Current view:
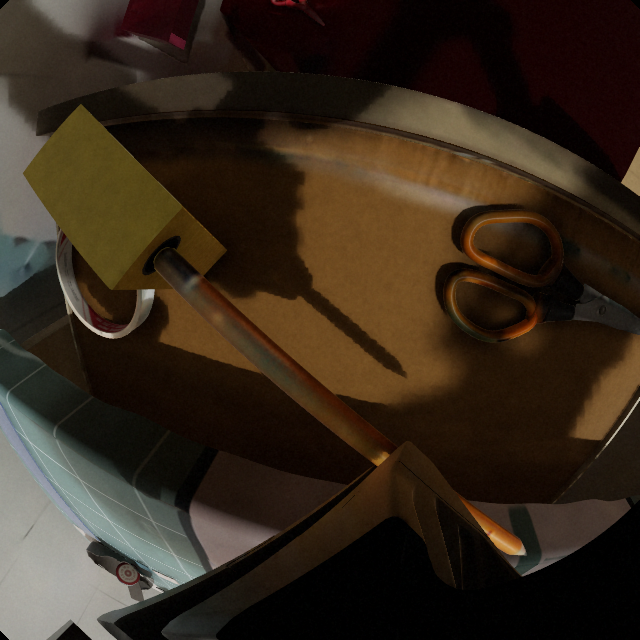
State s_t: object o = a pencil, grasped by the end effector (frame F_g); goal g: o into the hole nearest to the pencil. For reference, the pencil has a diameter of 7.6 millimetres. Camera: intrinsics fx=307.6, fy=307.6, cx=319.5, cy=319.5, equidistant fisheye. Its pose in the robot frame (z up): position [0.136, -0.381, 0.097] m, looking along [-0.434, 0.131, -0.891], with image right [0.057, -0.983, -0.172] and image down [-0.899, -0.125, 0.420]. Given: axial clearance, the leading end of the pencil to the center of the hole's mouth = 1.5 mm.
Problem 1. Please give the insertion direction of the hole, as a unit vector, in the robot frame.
[0.66, 0.75, 0.00]

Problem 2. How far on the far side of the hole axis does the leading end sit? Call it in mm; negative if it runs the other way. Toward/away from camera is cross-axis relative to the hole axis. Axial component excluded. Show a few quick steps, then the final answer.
Leading end at [161, 255], hole at [161, 255]
Gap along the axis ≈ 1.5 mm
Pushed straight in, it lands at [157, 251]
Its miss has a component of 5.5 px to the near side
Scale that way ≈ 1.16 px/mm
Offset = 5.5 / 1.16 = 4.7 mm
Answer: -4.7

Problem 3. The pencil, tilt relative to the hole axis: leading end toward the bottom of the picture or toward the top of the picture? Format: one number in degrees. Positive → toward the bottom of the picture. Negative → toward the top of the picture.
1

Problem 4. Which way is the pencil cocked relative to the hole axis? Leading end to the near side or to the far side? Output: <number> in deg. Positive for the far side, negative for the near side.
9
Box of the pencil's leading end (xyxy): [150, 244, 171, 266]
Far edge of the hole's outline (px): [166, 260]
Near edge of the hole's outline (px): [156, 250]
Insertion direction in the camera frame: [-0.70, -0.69, -0.19]
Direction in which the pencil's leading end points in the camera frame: [-0.75, -0.67, -0.04]
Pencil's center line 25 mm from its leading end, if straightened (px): [226, 320]
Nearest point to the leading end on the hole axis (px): [165, 259]
